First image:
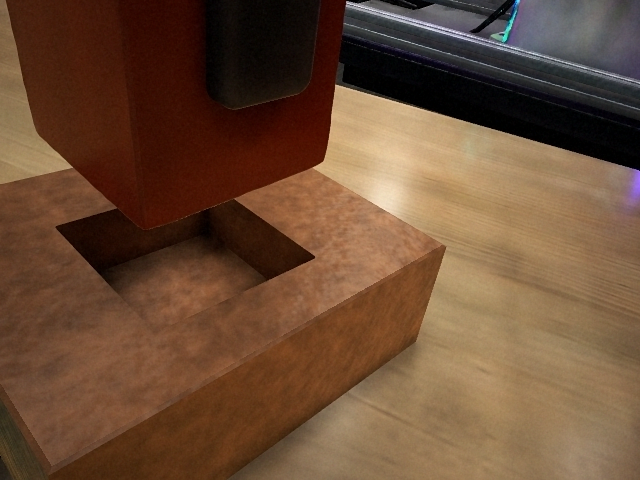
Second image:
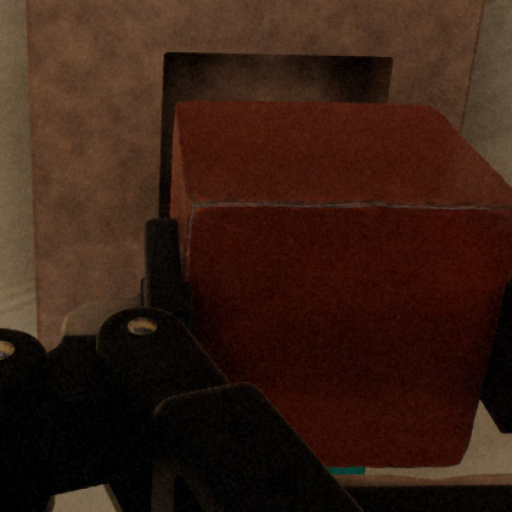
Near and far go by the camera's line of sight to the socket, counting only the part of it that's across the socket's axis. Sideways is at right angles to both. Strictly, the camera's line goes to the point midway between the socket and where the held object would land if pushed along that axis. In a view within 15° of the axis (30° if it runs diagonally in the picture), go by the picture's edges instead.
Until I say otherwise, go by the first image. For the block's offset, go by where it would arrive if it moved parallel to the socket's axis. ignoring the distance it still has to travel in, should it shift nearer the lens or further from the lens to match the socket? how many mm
further from the lens, 2.4 mm

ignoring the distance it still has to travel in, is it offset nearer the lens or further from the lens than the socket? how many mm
nearer the lens, 2.4 mm

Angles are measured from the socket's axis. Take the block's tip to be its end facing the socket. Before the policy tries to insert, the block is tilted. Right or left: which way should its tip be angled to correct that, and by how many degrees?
Left, 2 degrees

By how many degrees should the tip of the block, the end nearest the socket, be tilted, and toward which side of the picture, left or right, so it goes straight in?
2° to the left

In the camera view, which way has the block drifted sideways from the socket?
To the left

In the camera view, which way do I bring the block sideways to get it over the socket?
To the right

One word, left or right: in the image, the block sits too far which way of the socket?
left

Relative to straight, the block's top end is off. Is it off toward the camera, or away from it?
toward

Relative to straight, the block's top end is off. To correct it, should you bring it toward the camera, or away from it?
away
